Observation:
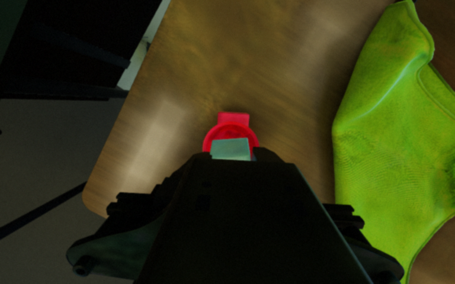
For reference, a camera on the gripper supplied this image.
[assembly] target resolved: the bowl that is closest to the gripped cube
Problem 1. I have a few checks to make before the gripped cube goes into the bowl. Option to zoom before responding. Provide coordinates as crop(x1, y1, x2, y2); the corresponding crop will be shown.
crop(170, 90, 290, 210)
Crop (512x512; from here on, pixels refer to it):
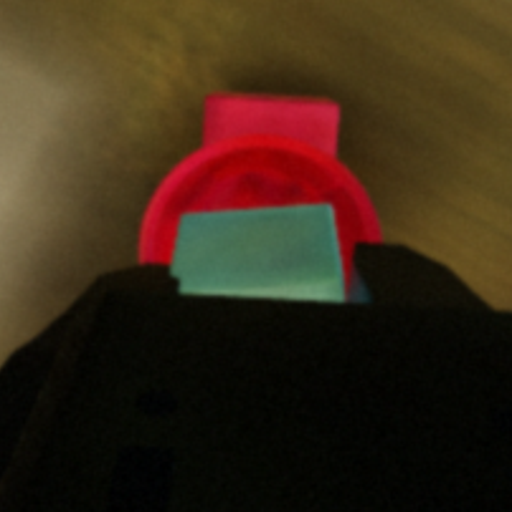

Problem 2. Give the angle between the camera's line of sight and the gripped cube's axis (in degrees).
31°

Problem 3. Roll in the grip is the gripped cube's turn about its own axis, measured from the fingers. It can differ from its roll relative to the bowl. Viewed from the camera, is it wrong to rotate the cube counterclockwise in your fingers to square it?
Yes

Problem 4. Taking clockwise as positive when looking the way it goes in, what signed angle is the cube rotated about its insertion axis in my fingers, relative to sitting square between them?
-8°

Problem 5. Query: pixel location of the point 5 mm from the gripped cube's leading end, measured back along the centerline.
(261, 289)

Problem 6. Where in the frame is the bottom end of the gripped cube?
(261, 272)

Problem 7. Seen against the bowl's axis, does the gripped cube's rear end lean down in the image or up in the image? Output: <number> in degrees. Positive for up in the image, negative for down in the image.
-17

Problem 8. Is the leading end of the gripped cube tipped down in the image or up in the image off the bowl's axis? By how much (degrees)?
up, 17°

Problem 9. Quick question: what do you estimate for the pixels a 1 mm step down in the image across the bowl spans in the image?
5.0

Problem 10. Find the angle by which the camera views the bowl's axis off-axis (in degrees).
13°

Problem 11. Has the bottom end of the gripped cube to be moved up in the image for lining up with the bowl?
no

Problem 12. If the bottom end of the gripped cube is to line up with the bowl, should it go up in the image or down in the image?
down

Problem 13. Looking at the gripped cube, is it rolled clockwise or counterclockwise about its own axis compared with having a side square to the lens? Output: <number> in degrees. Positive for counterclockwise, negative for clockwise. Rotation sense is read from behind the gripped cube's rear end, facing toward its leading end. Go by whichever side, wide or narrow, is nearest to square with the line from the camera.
5

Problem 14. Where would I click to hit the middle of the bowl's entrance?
(260, 255)

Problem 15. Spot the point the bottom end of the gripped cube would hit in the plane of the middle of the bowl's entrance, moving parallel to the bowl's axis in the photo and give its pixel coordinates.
(260, 233)

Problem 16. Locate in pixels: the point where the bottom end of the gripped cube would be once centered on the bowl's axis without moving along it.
(260, 299)

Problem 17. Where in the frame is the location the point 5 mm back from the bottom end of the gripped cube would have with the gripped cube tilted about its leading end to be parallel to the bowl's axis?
(261, 280)

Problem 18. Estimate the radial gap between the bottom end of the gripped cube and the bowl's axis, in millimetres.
4 mm
